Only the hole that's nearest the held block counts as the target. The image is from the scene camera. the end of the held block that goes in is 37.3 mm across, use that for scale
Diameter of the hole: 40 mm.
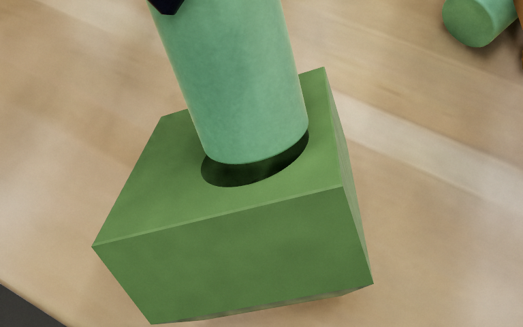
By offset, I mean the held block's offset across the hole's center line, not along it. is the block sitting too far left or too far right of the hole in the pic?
too far right

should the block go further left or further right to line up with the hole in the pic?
further left

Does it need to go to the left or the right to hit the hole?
left

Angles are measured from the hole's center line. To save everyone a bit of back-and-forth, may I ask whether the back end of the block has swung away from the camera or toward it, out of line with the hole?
Toward

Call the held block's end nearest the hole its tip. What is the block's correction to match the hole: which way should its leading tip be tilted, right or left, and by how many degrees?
Right, 4 degrees

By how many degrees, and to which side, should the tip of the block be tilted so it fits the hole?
4° to the right
